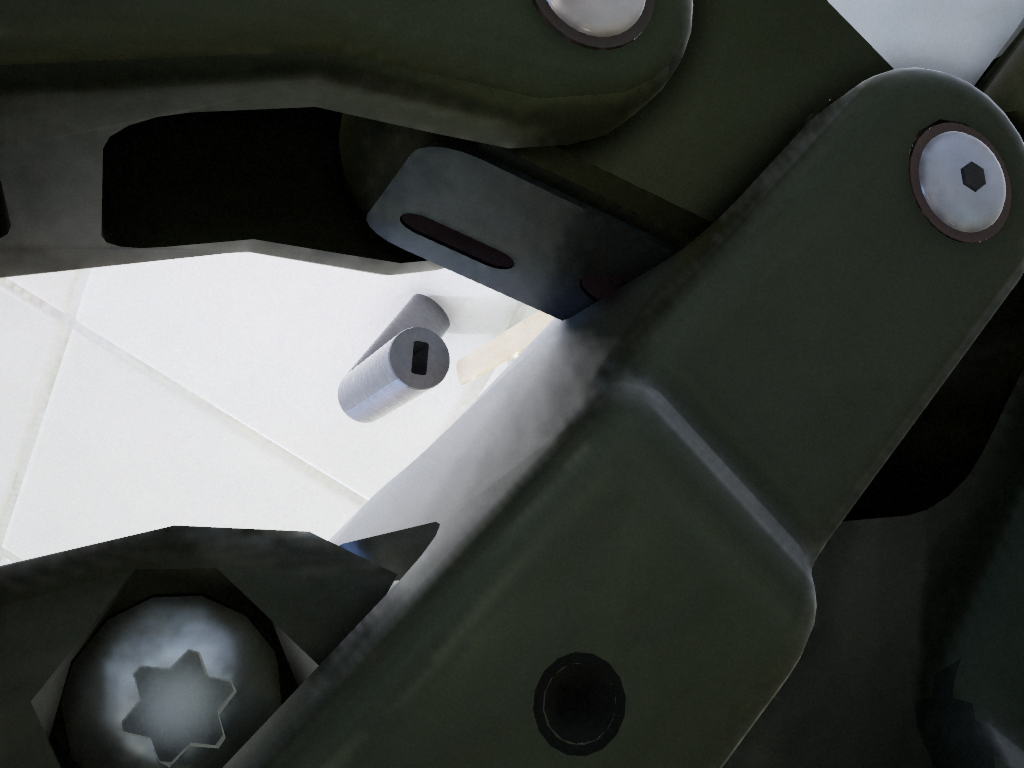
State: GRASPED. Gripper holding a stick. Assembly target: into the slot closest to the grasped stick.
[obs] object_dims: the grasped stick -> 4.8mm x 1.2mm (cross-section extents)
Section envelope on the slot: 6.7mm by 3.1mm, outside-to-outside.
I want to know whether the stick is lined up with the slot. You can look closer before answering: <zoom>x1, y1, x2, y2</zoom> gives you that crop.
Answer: <zoom>370, 310, 530, 470</zoom>
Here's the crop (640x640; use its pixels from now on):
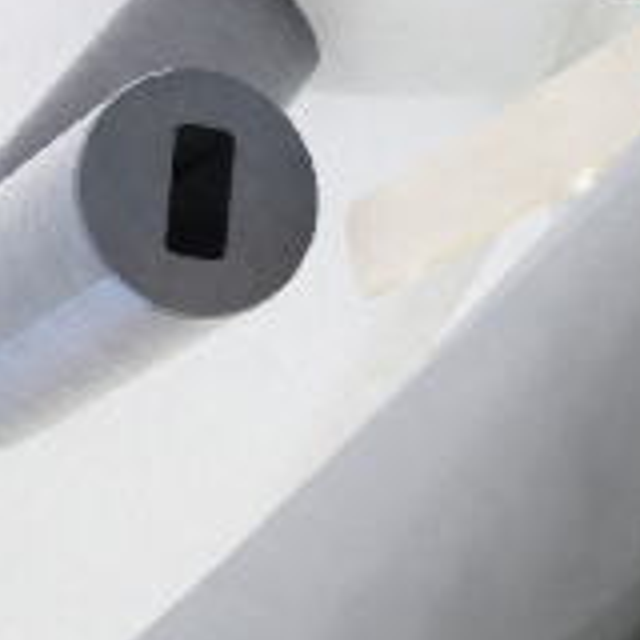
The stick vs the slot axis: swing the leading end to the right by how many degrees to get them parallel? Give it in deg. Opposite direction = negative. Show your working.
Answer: Leading end at (360, 253)
30 mm back along its center line: (574, 126)
If it were straight, that would be at (607, 109)
The difference has a component of 33.2 px to the left
At about 21.53 px/mm, that's 33.2 / 21.53 = 1.5 mm
Its tail end leans asin(1.5 / 30) = 3° that way, so its leading end points to the right
Answer: -3
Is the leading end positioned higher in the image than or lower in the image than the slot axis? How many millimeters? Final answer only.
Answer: lower, 2.9 mm
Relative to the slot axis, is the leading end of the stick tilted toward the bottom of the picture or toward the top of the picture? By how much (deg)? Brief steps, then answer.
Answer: Leading end at (360, 253)
30 mm back along its center line: (574, 126)
If it were straight, that would be at (607, 109)
The difference has a component of 20.8 px toward the bottom of the picture
At about 22.6 px/mm, that's 20.8 / 22.6 = 0.9 mm
Its tail end leans asin(0.9 / 30) = 2° that way, so its leading end points toward the top of the picture
Answer: up, 2°
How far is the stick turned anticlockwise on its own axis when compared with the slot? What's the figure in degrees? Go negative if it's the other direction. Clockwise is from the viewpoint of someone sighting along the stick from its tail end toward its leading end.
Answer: 13
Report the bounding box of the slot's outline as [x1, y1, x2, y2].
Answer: [163, 121, 236, 263]
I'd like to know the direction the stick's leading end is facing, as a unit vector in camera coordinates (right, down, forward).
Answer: [-0.35, 0.17, 0.92]
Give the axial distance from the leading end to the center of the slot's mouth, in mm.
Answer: 2.5 mm
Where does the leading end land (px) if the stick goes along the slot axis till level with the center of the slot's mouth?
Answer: (342, 263)
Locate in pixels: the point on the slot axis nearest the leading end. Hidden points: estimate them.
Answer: (216, 180)
